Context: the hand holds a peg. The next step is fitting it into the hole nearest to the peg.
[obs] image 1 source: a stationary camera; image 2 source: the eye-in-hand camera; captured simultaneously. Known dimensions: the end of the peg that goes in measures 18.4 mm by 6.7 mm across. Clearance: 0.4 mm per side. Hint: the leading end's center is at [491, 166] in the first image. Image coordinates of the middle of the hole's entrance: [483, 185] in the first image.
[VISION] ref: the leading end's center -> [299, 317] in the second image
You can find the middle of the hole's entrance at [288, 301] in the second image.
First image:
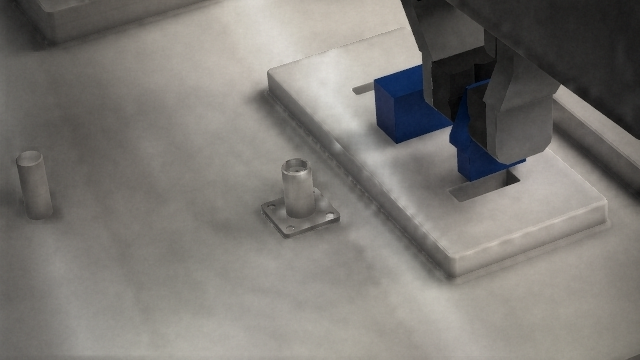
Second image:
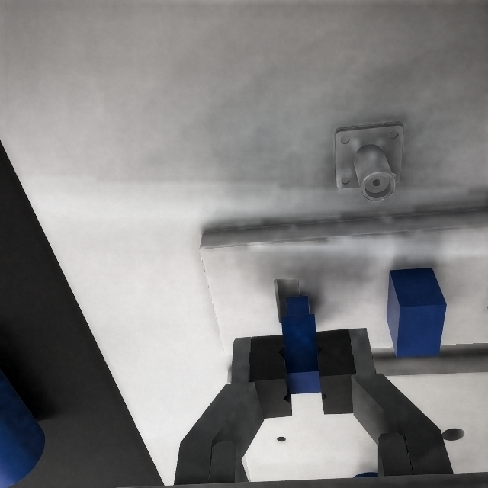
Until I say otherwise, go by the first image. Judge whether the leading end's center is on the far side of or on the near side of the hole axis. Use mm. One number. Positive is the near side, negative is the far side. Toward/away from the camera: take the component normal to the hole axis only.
-5.2
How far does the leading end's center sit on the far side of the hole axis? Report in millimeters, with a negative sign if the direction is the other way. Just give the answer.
5.2
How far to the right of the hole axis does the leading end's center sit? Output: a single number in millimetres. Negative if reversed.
2.5
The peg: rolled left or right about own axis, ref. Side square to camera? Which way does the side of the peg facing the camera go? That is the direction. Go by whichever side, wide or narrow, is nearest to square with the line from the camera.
Right
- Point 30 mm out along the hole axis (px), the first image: [480, 92]
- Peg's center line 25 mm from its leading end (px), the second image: [304, 382]
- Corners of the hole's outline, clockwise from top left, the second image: [273, 279], [297, 277], [302, 321], [279, 323]
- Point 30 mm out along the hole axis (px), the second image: [290, 379]
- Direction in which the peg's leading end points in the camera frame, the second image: [0.04, -0.61, 0.79]
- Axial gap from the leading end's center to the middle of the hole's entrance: 2.7 mm
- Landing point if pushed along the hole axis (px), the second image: [299, 311]
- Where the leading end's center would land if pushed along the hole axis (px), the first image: [492, 174]
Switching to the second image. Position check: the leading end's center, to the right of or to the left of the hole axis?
Right
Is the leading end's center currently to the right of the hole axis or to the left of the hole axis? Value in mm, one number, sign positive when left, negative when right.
-3.5
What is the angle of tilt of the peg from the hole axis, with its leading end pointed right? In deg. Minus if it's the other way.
-1
